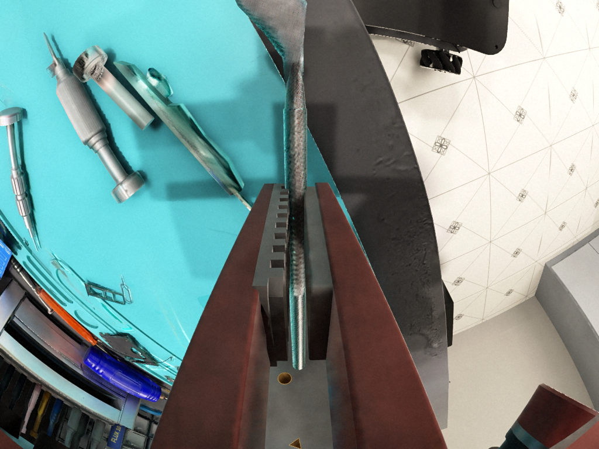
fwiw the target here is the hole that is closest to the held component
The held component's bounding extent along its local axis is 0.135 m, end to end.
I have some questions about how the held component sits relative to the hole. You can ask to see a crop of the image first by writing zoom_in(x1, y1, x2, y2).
zoom_in(260, 300, 360, 400)
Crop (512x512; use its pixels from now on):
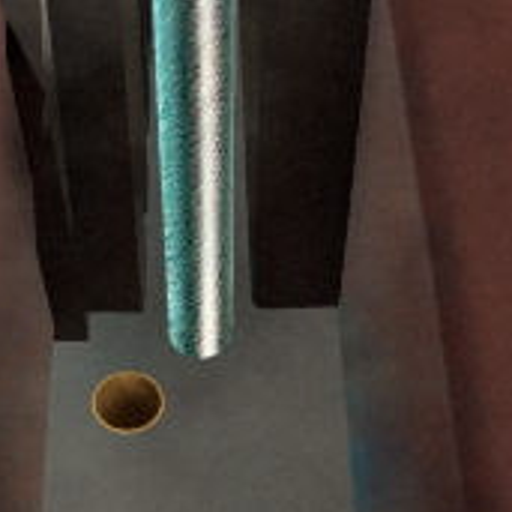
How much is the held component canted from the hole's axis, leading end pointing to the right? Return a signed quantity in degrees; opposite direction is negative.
-1
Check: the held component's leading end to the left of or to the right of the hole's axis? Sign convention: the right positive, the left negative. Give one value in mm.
7.1
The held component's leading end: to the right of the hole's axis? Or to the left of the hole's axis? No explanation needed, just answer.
right
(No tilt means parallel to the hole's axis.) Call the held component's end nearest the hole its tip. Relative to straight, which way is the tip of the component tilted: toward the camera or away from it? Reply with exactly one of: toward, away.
toward
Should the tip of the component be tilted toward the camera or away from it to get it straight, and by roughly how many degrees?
Away from the camera, 7°
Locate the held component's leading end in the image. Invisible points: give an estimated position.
(200,336)
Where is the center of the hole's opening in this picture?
(128,402)
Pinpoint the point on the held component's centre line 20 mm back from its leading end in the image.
(198,200)
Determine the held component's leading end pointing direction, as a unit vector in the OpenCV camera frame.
[0.01, 0.88, 0.47]
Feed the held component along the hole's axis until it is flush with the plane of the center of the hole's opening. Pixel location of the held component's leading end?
(204,400)
